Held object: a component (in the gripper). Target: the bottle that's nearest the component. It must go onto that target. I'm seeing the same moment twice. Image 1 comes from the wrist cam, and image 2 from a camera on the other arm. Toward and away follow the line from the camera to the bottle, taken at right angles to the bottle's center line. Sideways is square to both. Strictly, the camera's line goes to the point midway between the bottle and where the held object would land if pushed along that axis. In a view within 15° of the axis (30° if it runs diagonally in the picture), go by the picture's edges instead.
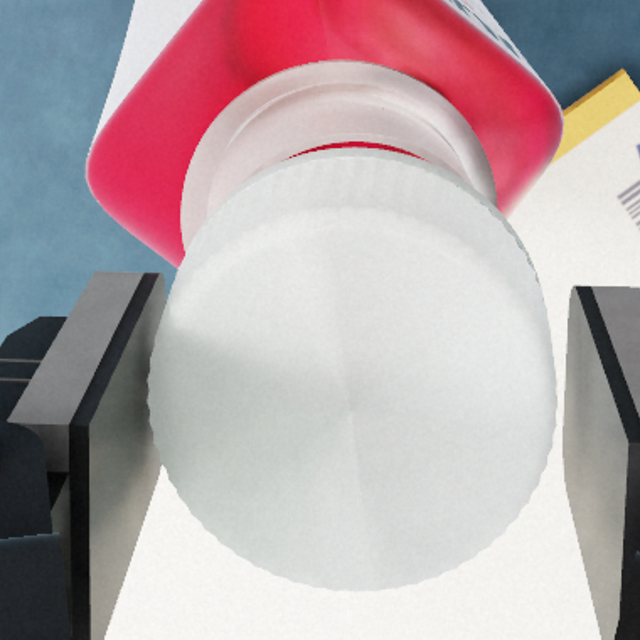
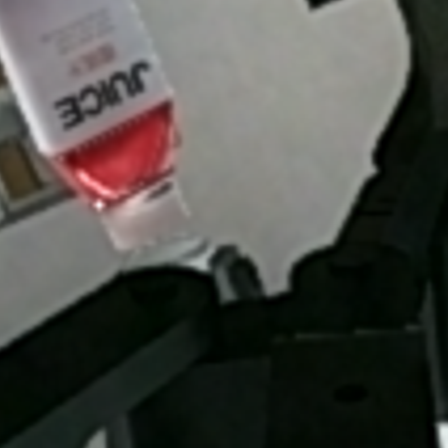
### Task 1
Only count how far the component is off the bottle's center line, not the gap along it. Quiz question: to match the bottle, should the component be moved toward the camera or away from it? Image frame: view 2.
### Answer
Toward it
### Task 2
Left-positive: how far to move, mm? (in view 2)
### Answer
0.6 mm
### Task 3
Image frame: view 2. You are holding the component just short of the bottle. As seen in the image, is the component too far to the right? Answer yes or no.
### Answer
Yes
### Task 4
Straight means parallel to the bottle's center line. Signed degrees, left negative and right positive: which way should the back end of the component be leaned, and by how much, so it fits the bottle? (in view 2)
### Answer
+6°
